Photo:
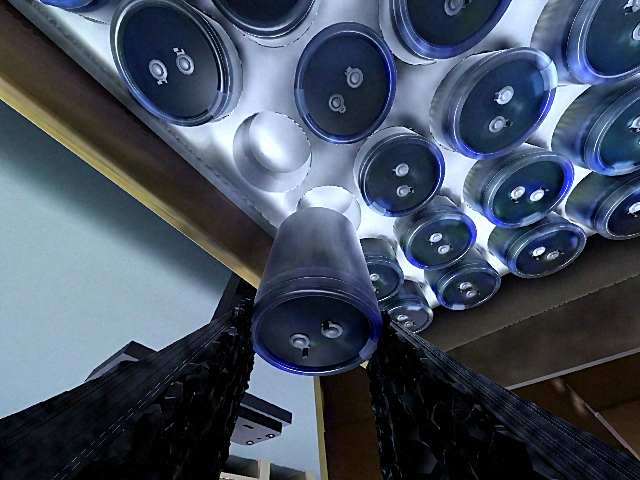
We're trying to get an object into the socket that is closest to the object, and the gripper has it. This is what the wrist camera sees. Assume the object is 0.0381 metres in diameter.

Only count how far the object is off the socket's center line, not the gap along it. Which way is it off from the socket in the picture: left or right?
Left
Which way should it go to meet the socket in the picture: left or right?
Right
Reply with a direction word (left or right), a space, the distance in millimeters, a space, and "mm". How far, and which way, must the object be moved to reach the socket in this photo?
right 6.2 mm
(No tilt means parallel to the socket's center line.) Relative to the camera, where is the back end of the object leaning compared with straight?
Toward the camera
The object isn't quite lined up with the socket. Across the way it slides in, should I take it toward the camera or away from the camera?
away
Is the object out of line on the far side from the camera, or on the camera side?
On the camera side, 4.5 mm.
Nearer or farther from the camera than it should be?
nearer
